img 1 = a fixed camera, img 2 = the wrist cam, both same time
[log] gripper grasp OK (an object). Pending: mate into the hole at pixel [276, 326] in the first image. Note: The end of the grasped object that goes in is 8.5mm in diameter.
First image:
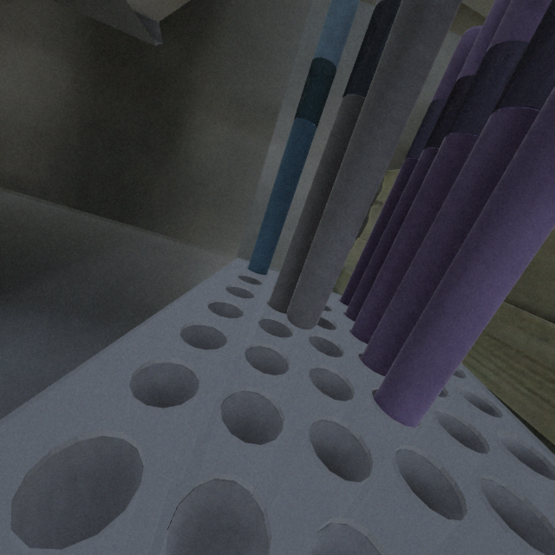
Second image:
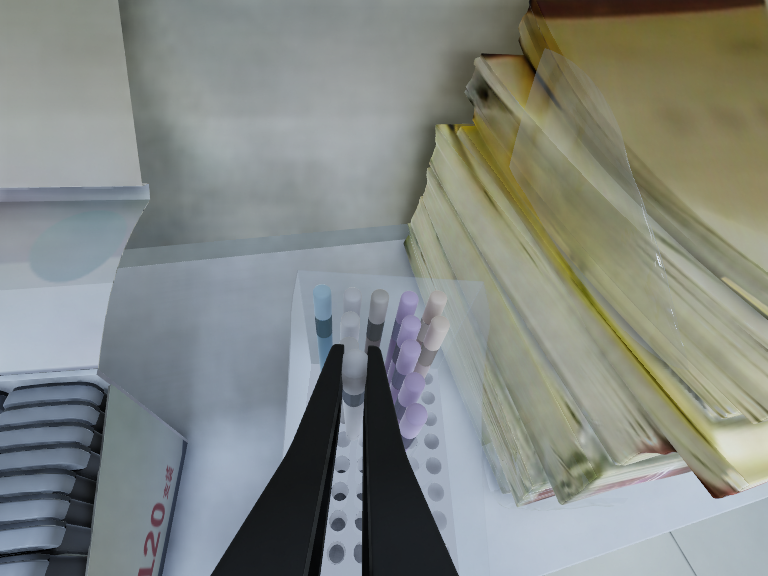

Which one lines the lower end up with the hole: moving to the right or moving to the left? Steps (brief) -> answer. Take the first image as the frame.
Lower end at (300,321), hole at (276,326)
Gap along the axis ≈ 2.4 mm
Pushed straight in, it lands at (297,328)
Its miss has a component of 20.8 px to the right
Scale that way ≈ 3.83 px/mm
Offset = 20.8 / 3.83 = 5.4 mm
Answer: Left
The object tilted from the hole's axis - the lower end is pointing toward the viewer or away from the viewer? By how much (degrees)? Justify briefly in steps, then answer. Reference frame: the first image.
Lower end at (300,321)
50 mm back along its center line: (390,100)
If it were straight, that would be at (385,113)
The difference has a component of 17.1 px toward the viewer
At about 2.58 px/mm, that's 17.1 / 2.58 = 6.6 mm
Its back end leans asin(6.6 / 50) = 8° that way, so its lower end points away from the viewer
Answer: Away, 8 degrees
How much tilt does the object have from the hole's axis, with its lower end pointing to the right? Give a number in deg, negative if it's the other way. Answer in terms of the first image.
0
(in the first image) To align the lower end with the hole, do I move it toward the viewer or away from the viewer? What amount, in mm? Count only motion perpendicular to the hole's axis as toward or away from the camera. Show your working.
The first image: lower end at (300,321), hole at (276,326)
The second image: lower end at (353,433), hole at (343,439)
Let g be the gap along the axis, d the offset away from the first image's camera, and s the offset to the right in the first image
s ≈ 5.4 mm
In the first image it looks 3.6 mm out along the axis: 0.88 g + 0.47 d - 0.02 s = 3.6
In the second image it looks 3.1 mm out along the axis: 0.25 g + 0.96 d - 0.12 s = 3.1
Solving: g = 2.5 mm, d = 3.3 mm
Answer: Toward, 3.3 mm
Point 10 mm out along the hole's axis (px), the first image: (289,291)
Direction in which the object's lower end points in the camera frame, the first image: [-0.28, 0.87, 0.41]
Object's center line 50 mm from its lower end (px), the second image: (353,418)
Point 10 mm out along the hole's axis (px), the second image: (343,434)
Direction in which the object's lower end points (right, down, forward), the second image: [-0.08, 0.50, 0.86]
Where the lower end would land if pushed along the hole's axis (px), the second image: (352,434)
